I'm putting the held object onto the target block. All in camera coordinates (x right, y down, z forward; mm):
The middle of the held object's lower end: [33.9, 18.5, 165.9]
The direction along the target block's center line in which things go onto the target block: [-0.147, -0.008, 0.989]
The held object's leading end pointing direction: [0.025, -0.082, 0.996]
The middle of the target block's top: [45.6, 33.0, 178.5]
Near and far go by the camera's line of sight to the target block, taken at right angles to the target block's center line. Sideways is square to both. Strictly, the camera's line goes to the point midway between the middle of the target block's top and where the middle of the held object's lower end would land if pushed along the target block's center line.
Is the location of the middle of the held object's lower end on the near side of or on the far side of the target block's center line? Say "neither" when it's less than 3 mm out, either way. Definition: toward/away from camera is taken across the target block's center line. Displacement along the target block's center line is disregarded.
Near side
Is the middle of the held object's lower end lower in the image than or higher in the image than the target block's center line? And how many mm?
Higher, 8.3 mm
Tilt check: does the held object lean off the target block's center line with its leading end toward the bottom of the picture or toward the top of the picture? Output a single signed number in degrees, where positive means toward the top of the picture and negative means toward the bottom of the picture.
8
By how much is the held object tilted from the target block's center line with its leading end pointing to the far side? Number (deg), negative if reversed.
7
